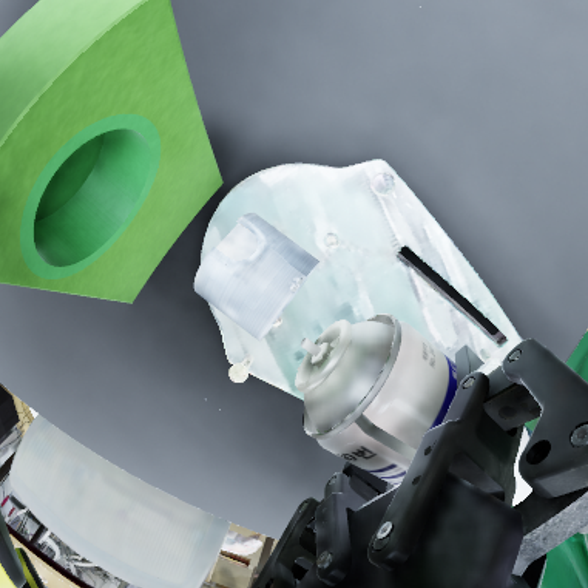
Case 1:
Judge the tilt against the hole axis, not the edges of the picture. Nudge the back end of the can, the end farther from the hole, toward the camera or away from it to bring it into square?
Toward the camera

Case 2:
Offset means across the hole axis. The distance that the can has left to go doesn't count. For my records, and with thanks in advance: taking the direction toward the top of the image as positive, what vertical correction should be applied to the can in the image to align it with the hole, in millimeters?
-7 mm

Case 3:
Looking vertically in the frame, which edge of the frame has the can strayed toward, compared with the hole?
The top edge

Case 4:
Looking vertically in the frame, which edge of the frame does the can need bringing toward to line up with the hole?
The bottom edge
